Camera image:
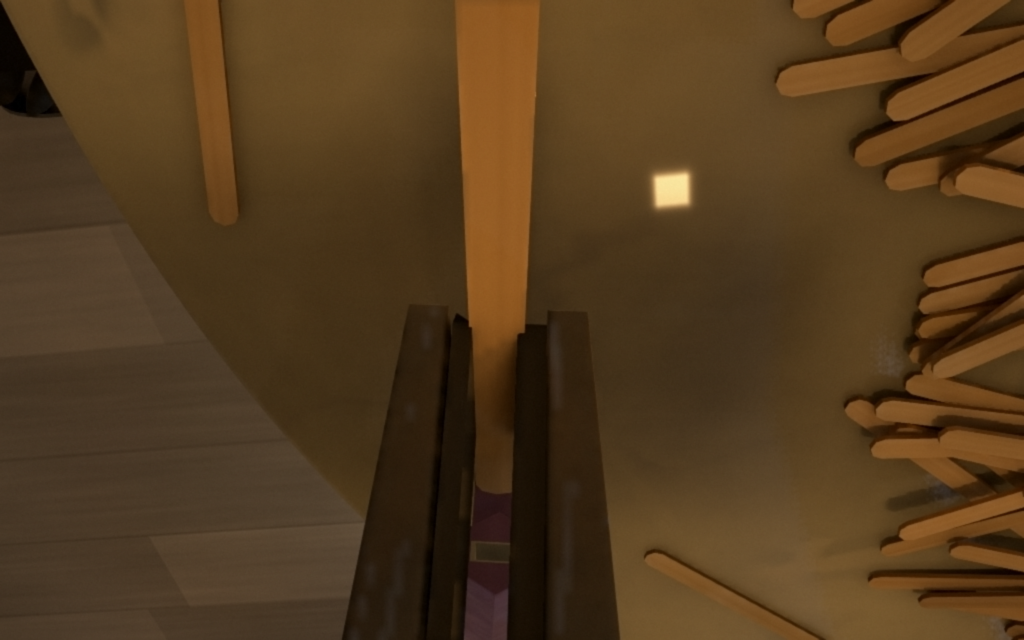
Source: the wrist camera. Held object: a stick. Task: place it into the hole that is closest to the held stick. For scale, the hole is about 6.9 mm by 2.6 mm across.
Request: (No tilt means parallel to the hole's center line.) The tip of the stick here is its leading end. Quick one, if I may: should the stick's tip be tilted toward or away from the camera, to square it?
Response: Away
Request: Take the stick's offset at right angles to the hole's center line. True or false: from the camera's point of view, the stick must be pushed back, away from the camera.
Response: False
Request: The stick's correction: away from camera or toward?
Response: Toward the camera.
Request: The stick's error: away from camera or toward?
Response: Away from the camera.
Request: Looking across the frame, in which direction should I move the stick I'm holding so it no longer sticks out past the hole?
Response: To the right.
